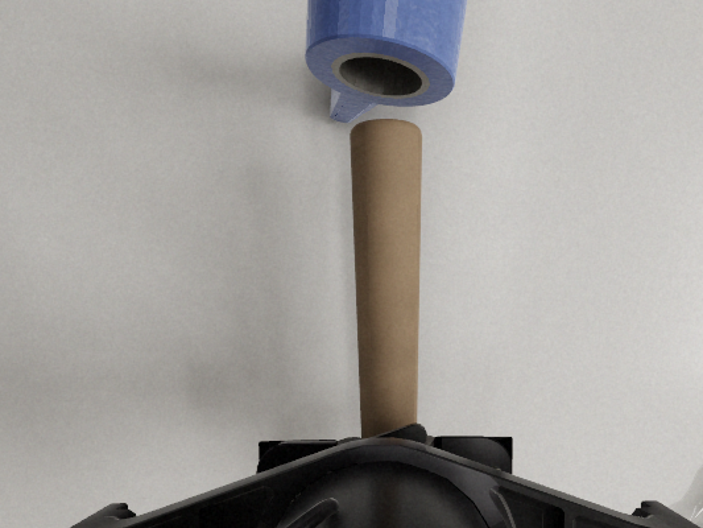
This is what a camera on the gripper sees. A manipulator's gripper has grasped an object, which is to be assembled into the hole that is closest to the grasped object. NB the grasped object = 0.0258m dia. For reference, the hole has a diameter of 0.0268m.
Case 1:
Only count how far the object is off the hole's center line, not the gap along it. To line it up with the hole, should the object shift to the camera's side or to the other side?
the camera's side
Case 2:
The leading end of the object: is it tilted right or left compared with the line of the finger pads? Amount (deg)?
0 degrees
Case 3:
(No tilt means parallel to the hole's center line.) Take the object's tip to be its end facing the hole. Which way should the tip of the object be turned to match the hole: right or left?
Right
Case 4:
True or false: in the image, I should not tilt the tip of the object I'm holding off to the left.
True
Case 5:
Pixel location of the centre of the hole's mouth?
(380, 78)
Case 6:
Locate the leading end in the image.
(386, 127)
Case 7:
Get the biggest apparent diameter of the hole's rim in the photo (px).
85 px
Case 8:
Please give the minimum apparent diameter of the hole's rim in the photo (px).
35 px
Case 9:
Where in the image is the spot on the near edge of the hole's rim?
(382, 58)
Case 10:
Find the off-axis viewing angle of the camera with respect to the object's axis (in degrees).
76 degrees
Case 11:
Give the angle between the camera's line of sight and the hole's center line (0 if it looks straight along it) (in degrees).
70 degrees
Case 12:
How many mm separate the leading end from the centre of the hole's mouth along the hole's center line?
11.5 mm
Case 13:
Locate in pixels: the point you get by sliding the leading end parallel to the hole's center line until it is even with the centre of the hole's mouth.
(389, 89)
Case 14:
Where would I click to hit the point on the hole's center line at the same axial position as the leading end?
(377, 119)
